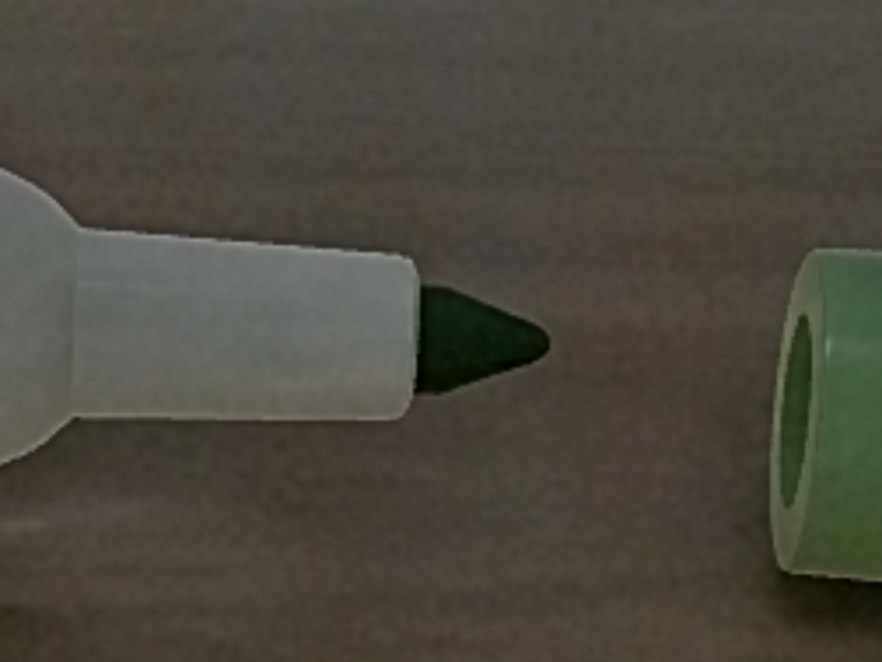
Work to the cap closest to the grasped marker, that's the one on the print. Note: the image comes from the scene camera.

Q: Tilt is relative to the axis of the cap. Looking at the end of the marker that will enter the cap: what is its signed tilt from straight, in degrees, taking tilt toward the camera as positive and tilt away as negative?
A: -4°
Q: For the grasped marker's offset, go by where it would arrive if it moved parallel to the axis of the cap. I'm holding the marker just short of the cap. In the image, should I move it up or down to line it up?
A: down
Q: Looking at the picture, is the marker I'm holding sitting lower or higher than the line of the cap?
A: higher
